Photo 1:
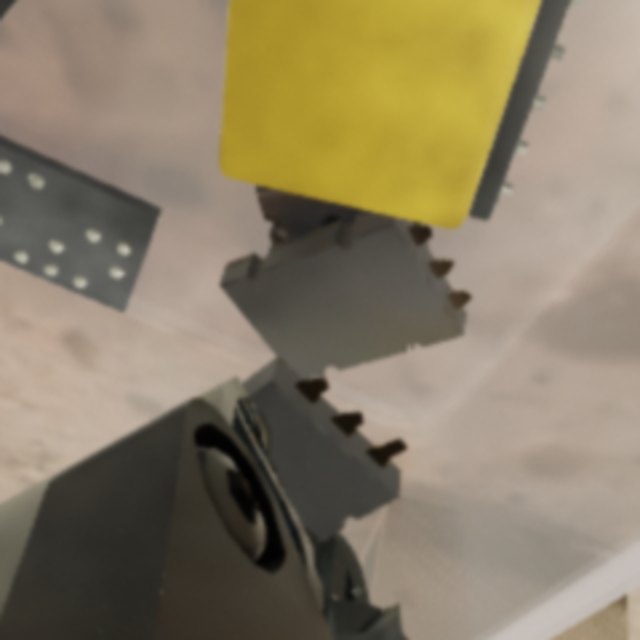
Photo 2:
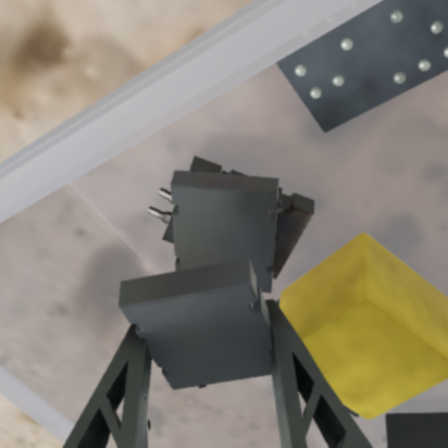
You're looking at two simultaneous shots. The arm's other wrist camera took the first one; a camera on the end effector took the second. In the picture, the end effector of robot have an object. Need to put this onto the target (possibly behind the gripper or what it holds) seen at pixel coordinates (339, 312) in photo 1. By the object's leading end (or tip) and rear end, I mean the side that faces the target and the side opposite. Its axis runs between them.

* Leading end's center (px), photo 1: (260, 468)
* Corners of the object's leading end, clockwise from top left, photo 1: (126, 467), (279, 353), (401, 468), (244, 561)
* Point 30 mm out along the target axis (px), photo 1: (293, 503)
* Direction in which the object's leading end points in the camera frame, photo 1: [0.13, -0.62, 0.77]
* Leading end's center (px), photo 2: (207, 316)
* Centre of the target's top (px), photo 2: (223, 242)
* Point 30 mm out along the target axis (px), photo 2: (198, 365)
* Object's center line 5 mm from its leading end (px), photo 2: (207, 343)
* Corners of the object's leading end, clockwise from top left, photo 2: (120, 280), (249, 256), (282, 347), (173, 365)
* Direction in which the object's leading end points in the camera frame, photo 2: [-0.04, -0.73, 0.68]
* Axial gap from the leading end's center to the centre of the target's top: 24 mm
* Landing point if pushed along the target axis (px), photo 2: (227, 220)
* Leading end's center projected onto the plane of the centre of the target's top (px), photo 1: (301, 320)

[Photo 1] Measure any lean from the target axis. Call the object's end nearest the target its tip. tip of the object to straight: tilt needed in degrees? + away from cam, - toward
-13°

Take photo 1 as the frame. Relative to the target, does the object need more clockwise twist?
Yes.

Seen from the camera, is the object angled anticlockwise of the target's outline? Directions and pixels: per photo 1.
Yes

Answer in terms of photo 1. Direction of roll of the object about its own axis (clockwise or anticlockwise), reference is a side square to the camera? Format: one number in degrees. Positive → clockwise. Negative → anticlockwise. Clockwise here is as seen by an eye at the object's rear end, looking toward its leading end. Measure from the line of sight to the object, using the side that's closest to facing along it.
33

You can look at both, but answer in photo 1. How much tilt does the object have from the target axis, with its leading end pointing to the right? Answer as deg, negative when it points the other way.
-1

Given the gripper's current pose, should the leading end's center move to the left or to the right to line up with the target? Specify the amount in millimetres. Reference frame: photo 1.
Right, 5 mm

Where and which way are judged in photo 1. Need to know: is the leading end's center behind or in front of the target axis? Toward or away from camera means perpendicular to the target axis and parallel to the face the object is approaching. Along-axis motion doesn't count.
Behind

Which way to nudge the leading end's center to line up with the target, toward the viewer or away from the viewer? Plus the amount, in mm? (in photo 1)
Toward, 3 mm

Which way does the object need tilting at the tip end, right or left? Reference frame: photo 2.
Right

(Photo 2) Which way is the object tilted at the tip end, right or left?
Left
